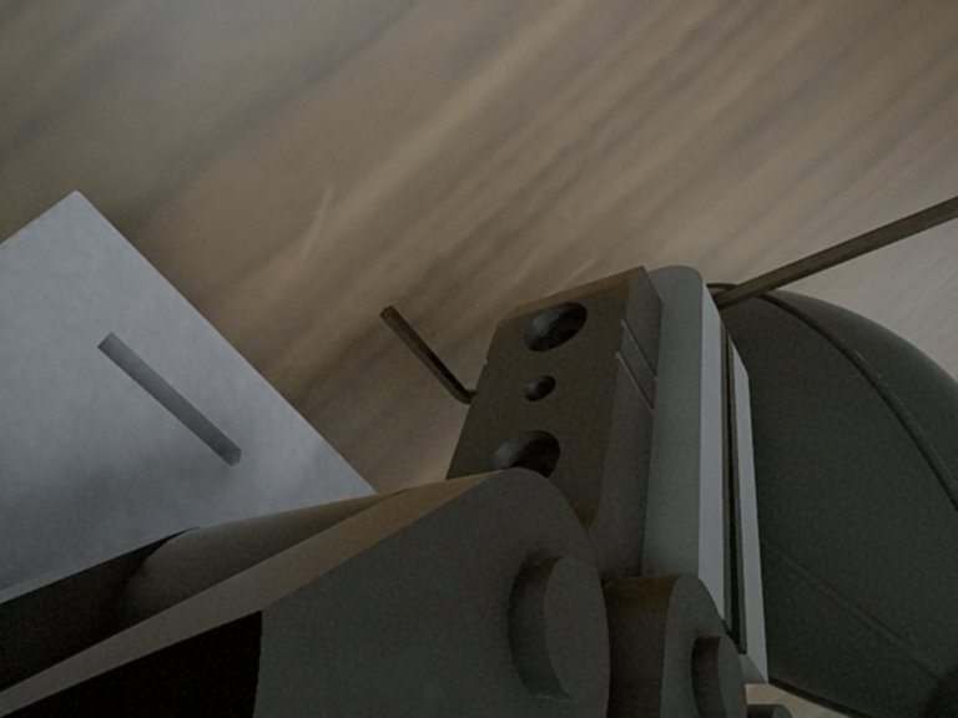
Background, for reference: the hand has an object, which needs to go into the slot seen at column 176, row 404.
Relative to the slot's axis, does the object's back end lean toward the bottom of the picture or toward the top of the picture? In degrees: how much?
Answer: up, 5°

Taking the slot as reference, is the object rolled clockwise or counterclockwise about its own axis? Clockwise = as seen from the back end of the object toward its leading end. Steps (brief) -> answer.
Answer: Across its leading end, its midline runs from [374, 317] to [463, 406]
Matched to the slot, that would run from [376, 307] to [462, 416]
So it's rolled about 11° counterclockwise
Final answer: counterclockwise

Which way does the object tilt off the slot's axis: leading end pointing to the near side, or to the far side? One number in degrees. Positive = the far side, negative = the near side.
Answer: -10

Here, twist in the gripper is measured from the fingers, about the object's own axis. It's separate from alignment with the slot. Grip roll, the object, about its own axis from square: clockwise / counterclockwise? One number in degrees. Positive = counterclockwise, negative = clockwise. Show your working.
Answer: Across its leading end, its midline runs from [374, 317] to [463, 406]
Square in the fingers, that would run from [376, 308] to [463, 415]
So it's rolled about 10° counterclockwise
Final answer: 10

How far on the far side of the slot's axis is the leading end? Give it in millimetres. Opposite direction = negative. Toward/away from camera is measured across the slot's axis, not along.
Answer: 20.1

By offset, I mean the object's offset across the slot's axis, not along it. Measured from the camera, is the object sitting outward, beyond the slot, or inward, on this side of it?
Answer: Outward

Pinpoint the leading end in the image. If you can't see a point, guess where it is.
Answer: [422, 365]

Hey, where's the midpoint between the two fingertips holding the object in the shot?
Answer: [624, 376]

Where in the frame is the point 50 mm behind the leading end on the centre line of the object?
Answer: [870, 171]

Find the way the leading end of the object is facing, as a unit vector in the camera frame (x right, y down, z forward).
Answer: [-0.86, 0.36, 0.37]

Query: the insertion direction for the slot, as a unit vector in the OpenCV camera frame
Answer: [-0.82, 0.25, 0.52]

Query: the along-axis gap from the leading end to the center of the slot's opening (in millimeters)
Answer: 17.8 mm

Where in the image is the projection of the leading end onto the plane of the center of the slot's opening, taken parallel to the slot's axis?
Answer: [317, 397]

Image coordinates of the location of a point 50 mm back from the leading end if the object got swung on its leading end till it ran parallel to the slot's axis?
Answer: [898, 216]
